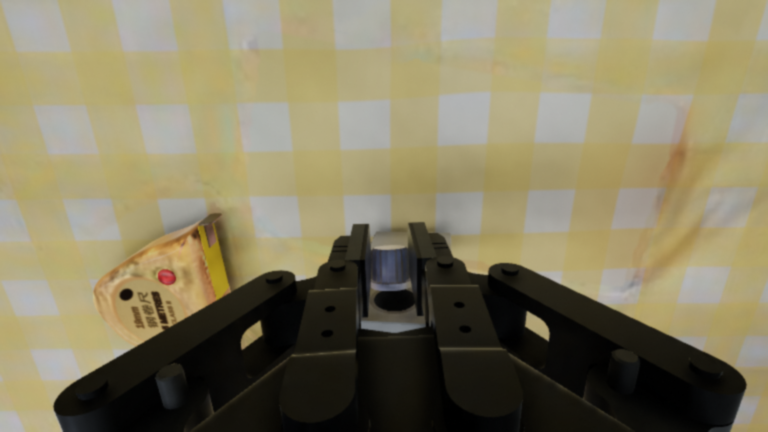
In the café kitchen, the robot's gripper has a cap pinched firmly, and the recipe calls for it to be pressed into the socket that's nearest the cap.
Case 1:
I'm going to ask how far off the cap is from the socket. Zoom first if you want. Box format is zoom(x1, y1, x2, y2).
zoom(330, 210, 450, 330)
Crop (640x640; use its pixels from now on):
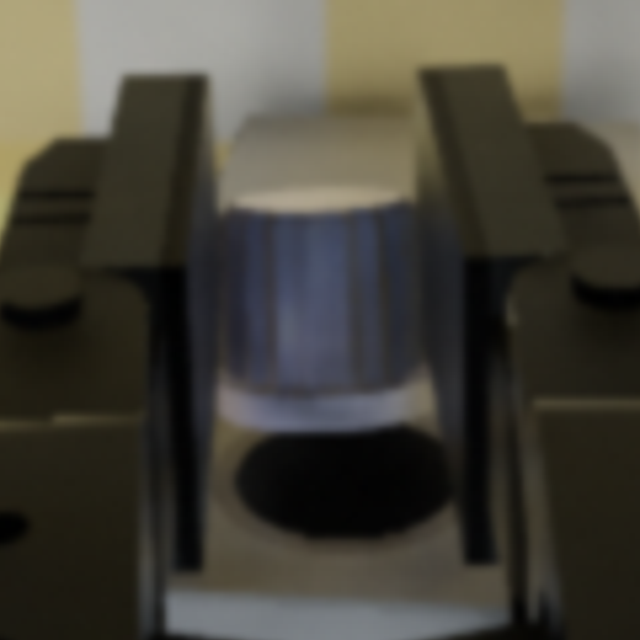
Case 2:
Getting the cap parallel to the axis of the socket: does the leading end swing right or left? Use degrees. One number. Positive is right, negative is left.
-0.1
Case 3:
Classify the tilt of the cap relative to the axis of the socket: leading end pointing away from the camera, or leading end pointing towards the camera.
Towards
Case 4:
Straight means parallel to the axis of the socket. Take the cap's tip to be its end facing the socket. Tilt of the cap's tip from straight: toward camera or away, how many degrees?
Toward, 16.8°
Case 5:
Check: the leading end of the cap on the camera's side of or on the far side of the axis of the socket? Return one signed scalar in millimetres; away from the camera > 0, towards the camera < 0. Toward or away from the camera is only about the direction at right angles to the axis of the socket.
-0.1
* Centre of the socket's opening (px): (347, 475)
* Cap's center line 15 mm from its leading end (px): (318, 216)
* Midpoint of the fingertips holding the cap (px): (318, 220)
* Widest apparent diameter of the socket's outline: 225 px
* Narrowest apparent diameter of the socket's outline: 122 px
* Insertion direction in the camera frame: [0.04, 0.94, 0.34]
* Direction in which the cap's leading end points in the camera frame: [0.04, 1.00, 0.05]
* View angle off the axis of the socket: 57.9 deg
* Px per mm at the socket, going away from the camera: 6.8
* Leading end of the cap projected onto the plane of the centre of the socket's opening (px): (328, 476)
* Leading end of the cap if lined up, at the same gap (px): (344, 403)
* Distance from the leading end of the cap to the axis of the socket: 1.5 mm
